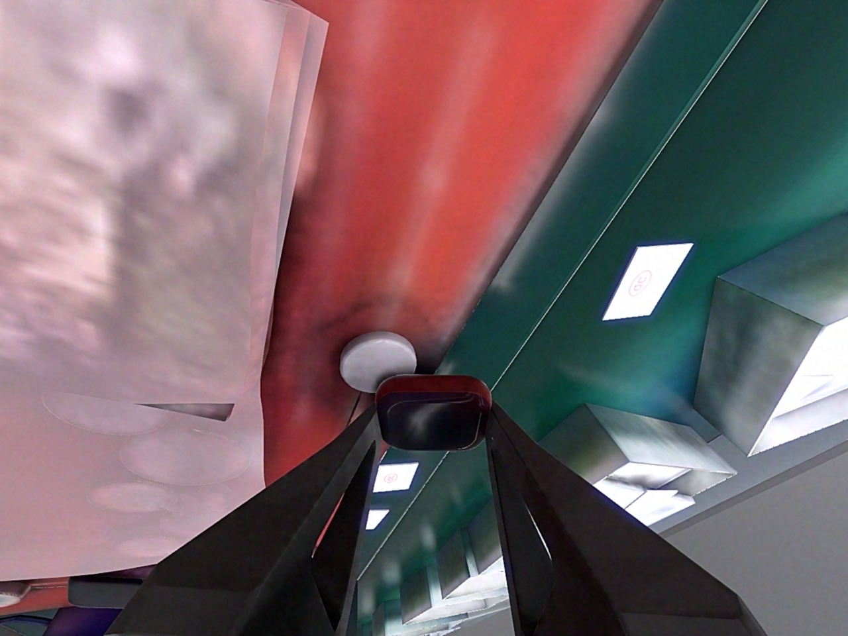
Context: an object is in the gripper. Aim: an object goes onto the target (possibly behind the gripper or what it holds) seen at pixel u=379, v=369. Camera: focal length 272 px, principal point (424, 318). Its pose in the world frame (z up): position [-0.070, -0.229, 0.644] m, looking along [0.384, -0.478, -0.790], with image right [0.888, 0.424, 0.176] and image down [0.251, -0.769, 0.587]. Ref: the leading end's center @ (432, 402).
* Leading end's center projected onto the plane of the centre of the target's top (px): (429, 388)
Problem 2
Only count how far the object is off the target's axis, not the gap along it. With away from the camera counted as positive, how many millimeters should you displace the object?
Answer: -17 mm
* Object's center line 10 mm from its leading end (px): (432, 423)
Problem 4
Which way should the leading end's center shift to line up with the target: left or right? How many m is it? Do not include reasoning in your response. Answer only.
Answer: Left, 0.019 m
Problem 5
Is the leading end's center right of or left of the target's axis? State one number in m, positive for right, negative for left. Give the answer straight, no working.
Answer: +0.019
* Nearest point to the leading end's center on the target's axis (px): (380, 383)
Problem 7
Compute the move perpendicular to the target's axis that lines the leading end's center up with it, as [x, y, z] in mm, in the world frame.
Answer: [-25.1, 5.5, 0.0]
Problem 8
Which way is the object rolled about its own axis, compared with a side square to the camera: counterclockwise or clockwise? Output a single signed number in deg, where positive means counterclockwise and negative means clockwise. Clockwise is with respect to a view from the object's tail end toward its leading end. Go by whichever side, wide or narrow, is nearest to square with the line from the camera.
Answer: 0
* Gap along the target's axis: 0.007 m
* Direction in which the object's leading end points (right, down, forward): [0.02, -0.58, 0.81]
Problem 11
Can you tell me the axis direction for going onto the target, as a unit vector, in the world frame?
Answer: [0.00, 0.00, -1.00]
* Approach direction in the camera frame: [-0.18, -0.59, 0.79]
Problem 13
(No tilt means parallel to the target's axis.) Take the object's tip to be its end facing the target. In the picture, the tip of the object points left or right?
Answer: right
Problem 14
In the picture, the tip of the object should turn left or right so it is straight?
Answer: left
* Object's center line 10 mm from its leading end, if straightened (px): (438, 423)
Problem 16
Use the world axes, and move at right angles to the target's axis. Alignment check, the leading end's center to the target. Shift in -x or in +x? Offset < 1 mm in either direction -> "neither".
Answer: -x
